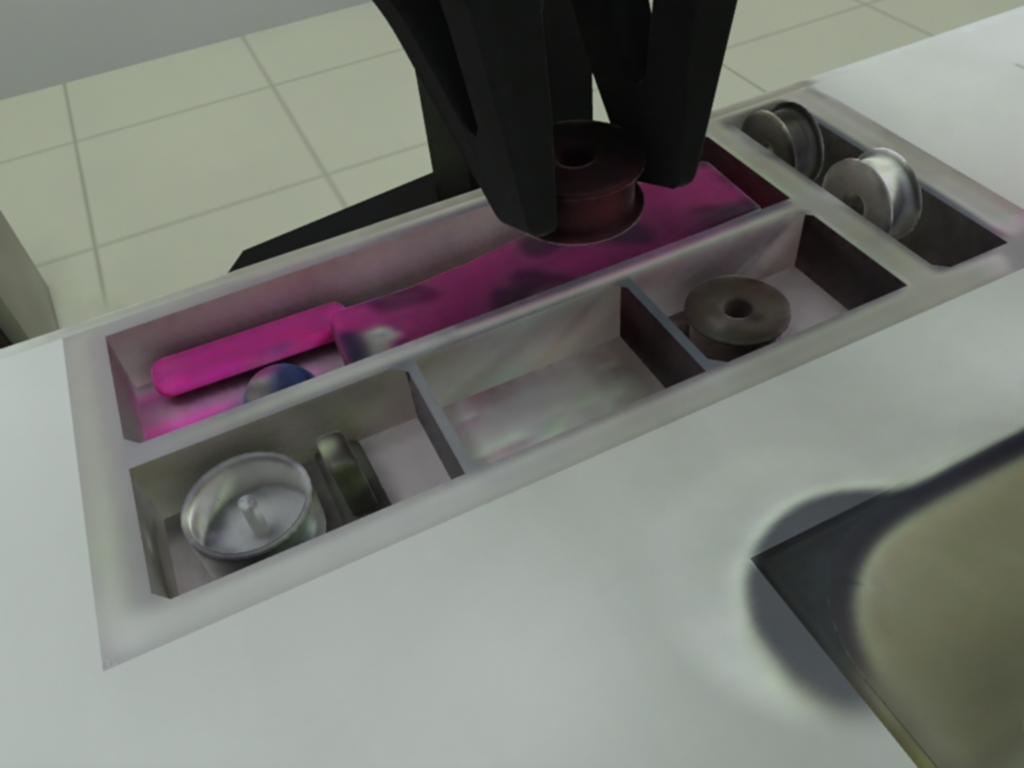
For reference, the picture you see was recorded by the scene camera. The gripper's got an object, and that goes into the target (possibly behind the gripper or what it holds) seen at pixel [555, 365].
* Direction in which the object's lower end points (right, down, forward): [0.08, 0.68, 0.73]
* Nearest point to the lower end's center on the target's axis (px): (546, 218)
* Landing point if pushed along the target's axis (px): (581, 352)
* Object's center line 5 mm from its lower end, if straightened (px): (575, 176)

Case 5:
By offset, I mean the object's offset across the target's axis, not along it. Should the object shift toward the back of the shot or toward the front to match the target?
Toward the front

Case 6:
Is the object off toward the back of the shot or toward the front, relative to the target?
Toward the back

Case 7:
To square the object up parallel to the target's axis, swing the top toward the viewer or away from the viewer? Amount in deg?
0 degrees
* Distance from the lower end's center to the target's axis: 6 mm
